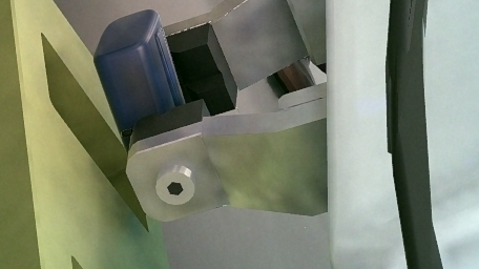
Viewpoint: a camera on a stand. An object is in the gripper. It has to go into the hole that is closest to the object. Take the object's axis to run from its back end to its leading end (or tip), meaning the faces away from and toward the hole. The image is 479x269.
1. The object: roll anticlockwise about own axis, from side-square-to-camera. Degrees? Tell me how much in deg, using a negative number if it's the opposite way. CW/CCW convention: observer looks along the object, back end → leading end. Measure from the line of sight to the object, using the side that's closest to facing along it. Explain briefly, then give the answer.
Across its leading end, its midline runs from (95, 40) to (150, 196)
Square to the camera, that would run from (101, 35) to (145, 204)
So it's rolled about 20° anticlockwise
Final answer: 20

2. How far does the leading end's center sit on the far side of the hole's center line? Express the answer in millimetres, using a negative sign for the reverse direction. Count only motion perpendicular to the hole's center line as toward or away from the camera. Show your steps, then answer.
Leading end at (123, 119), hole at (95, 133)
Gap along the axis ≈ 6.9 mm
Pushed straight in, it lands at (95, 134)
Its miss has a component of 0.2 px further from the camera
Scale that way ≈ 1.0 px/mm
Offset = 0.2 / 1.0 = 0.2 mm
Final answer: 0.2

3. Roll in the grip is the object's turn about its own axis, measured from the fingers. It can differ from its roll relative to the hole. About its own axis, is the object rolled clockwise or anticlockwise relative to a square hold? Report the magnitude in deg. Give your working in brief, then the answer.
Across its leading end, its midline runs from (95, 40) to (150, 196)
Square in the fingers, that would run from (93, 46) to (151, 189)
So it's rolled about 9° clockwise
Final answer: clockwise, 9°

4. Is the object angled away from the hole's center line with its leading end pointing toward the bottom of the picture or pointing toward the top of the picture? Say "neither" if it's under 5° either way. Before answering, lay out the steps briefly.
Leading end at (123, 119)
10 mm back along its center line: (166, 108)
If it were straight, that would be at (163, 98)
The difference has a component of 10.7 px toward the bottom of the picture
At about 4.65 px/mm, that's 10.7 / 4.65 = 2.3 mm
Its back end leans asin(2.3 / 10) = 13° that way, so its leading end points toward the top of the picture
Final answer: up

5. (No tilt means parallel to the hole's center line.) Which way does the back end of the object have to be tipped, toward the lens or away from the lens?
Away from the lens

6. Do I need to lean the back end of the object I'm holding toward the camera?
No.

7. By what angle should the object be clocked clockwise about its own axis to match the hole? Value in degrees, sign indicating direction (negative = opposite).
-16

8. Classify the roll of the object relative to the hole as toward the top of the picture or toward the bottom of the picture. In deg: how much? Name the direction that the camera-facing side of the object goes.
up, 16°
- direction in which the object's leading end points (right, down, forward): [-0.94, 0.25, 0.24]
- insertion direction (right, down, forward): [-0.86, 0.47, 0.19]
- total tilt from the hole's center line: 14°
